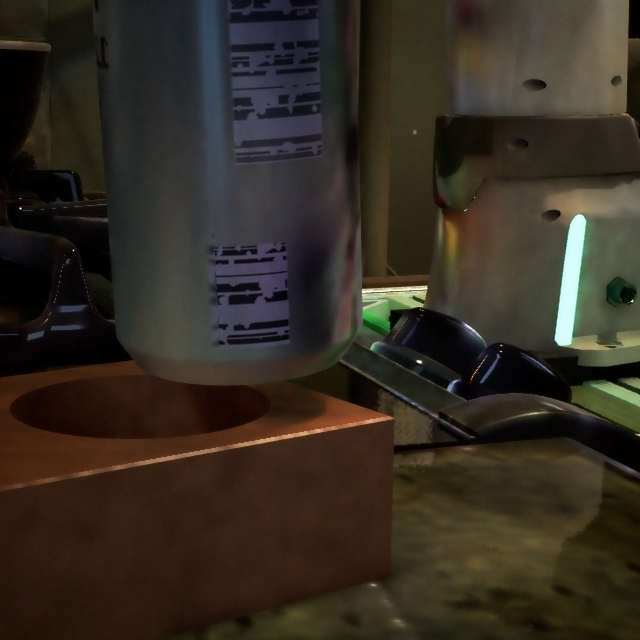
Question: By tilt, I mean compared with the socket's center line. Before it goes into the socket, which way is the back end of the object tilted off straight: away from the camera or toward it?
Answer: The back end is tilted 4° toward the camera.

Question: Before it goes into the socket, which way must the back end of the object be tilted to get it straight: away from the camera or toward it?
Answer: The back end must be tilted 4° away from the camera.

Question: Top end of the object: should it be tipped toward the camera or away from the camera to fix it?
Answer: away

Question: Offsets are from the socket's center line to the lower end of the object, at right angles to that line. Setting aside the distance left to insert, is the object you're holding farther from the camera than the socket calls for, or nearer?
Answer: Farther

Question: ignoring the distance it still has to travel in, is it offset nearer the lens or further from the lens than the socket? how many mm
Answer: further from the lens, 6 mm

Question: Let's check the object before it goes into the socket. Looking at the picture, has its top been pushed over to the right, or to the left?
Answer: Left

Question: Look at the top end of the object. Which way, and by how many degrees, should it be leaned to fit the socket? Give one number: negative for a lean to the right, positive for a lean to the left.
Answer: -3°

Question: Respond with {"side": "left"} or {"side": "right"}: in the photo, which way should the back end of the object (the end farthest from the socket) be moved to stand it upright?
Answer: {"side": "right"}

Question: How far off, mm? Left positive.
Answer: -23 mm
